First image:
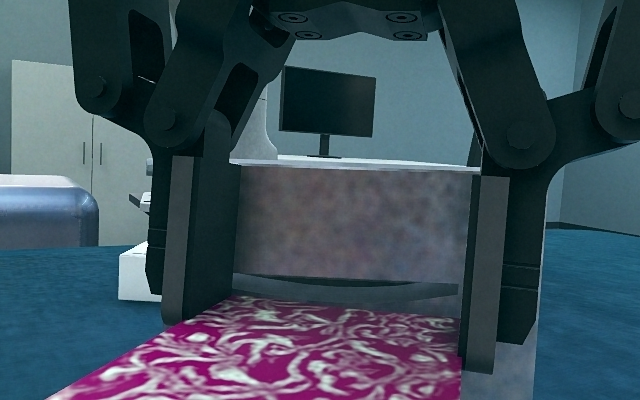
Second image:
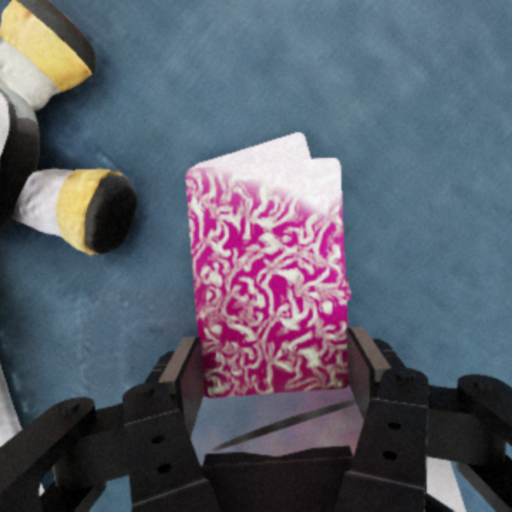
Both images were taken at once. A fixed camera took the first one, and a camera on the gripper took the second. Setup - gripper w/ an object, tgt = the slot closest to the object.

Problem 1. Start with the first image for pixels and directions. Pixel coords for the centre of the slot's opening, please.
(338, 290)
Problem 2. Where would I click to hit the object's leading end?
(341, 306)
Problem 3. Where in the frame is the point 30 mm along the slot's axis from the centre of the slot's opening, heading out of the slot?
(343, 327)
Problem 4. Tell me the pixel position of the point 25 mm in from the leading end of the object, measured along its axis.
(313, 341)
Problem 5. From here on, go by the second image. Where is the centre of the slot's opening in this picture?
(288, 422)
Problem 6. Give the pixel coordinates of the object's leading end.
(277, 393)
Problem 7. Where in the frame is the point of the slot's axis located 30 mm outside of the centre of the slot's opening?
(262, 351)
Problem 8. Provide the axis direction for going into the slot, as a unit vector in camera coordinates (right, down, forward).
[0.33, 0.94, 0.08]
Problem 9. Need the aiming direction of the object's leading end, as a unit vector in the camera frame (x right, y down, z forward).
[0.06, 0.99, 0.08]
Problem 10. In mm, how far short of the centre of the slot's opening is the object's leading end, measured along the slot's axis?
12.2 mm
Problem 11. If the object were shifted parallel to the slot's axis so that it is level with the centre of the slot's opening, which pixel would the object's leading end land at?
(287, 421)
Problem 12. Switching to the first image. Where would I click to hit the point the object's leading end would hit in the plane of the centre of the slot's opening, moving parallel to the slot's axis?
(339, 293)
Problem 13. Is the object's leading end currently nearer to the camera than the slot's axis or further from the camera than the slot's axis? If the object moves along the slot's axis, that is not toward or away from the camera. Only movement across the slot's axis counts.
Further
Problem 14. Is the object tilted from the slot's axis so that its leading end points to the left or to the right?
Right
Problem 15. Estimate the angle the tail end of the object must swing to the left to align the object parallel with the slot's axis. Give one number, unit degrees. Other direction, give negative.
-15
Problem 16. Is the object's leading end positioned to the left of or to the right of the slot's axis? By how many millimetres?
0.2 mm right
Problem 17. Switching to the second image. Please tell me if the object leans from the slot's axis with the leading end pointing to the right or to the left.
Left
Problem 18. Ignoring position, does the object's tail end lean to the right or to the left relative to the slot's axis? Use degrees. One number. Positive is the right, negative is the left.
15
